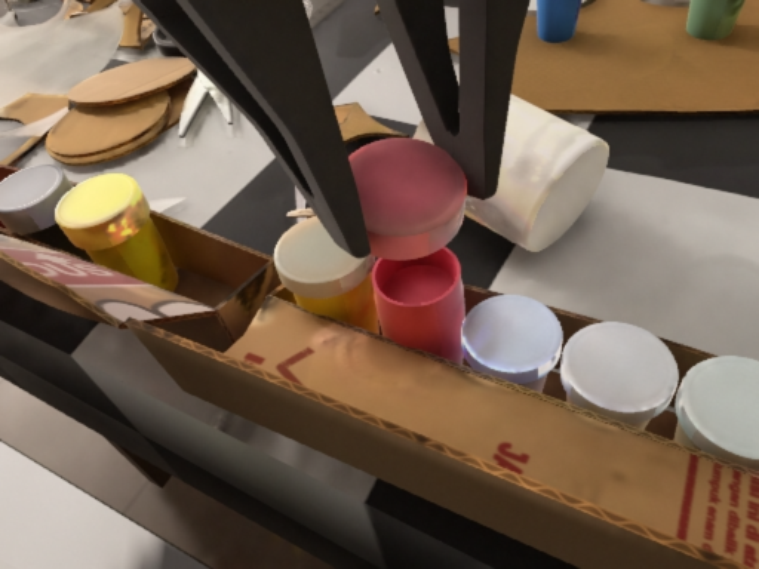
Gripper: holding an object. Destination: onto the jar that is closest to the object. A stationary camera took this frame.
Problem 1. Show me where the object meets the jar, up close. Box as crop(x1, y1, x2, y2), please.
crop(300, 80, 550, 330)
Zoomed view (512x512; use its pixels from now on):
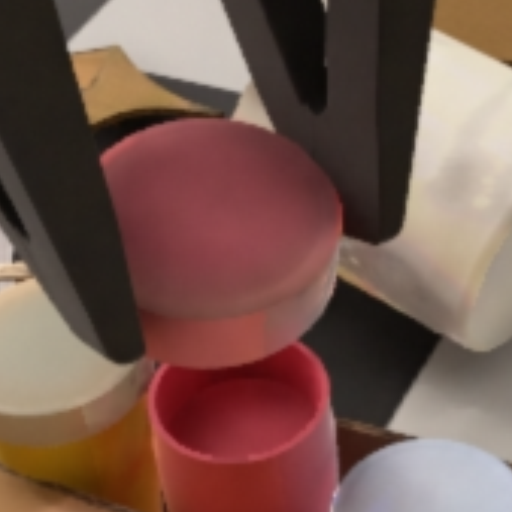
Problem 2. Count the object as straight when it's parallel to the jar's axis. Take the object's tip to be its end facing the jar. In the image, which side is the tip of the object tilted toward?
Left
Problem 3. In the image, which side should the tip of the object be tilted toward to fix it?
Right
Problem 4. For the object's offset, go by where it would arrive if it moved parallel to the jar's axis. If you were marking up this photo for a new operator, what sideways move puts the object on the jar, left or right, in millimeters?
Right, 2 mm
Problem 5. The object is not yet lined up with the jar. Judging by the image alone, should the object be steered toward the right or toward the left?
Toward the right
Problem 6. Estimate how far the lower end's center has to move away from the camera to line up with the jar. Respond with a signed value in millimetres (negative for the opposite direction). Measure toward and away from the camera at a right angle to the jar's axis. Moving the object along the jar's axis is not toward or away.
5
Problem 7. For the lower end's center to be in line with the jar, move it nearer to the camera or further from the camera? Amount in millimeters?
Further, 5 mm
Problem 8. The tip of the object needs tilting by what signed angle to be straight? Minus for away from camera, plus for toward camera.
+10°
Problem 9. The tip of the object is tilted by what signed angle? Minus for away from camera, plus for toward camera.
-10°
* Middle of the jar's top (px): (237, 392)
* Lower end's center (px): (205, 264)
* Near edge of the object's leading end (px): (218, 370)
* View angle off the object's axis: 40°
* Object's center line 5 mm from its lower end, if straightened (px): (200, 230)
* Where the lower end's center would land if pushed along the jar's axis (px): (230, 422)
